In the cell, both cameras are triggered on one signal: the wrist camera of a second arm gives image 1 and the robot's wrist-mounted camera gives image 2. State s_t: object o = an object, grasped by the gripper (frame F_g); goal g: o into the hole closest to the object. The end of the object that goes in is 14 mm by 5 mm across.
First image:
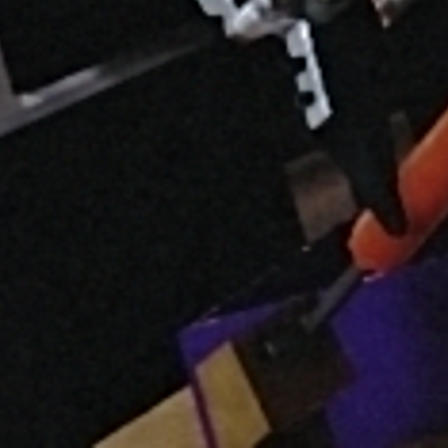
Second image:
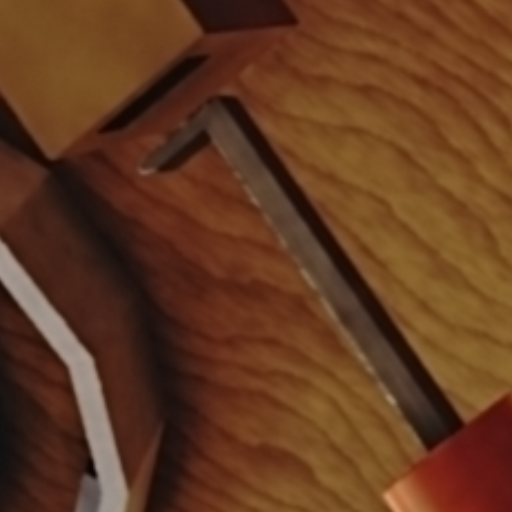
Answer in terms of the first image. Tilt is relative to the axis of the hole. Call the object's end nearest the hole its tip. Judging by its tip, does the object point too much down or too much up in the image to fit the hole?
down
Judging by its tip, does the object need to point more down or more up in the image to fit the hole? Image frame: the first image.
up
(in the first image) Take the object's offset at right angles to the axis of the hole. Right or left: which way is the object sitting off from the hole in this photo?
right
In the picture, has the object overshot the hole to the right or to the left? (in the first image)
It has overshot to the right.
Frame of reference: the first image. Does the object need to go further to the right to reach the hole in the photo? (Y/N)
N
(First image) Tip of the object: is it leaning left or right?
Right.
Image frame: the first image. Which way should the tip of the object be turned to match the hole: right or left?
Left
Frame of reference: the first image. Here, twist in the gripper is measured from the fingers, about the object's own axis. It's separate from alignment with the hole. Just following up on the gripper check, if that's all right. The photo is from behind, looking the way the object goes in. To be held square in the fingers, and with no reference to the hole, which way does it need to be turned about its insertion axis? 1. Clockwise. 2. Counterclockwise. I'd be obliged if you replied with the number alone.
1
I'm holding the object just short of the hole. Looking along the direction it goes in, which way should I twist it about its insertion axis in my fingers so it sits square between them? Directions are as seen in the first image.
Clockwise
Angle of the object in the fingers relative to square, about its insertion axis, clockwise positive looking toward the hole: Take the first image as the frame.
-6°
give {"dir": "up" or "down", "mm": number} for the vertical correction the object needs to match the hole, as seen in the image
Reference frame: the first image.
{"dir": "up", "mm": 2.3}
